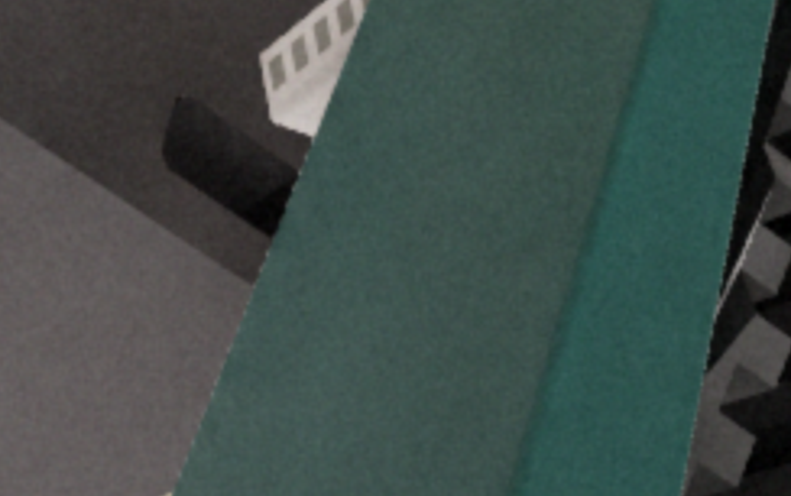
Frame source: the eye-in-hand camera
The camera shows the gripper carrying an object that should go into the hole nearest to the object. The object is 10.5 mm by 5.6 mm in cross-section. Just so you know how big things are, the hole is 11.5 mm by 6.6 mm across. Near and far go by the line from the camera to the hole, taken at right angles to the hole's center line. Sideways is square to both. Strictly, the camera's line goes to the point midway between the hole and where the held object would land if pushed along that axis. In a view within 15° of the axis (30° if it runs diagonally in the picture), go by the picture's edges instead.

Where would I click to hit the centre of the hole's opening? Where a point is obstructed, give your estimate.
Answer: (235,170)

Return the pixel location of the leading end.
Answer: (321,113)

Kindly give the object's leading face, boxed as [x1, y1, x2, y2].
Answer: [249, 51, 392, 174]

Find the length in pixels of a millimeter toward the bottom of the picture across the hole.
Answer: 15.3

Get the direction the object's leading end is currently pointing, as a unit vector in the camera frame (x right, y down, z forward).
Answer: [-0.65, 0.55, 0.52]

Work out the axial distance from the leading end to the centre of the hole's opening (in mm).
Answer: 12.6

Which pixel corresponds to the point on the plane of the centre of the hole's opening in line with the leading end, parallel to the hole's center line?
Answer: (194,201)

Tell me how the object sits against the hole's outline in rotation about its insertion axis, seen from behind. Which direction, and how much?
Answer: Counterclockwise, 19 degrees

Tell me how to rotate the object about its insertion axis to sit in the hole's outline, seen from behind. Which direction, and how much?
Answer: Clockwise, 19 degrees

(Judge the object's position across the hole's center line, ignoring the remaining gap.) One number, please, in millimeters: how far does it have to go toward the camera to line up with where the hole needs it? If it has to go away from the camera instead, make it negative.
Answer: -5.0 mm

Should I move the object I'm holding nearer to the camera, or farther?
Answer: I should move it farther.

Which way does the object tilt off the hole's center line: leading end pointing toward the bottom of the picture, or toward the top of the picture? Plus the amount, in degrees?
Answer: 3° down

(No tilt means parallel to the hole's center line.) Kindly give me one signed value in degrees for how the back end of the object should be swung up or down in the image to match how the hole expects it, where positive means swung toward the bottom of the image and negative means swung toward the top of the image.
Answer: +3°

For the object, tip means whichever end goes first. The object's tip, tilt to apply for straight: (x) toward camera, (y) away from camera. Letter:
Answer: y
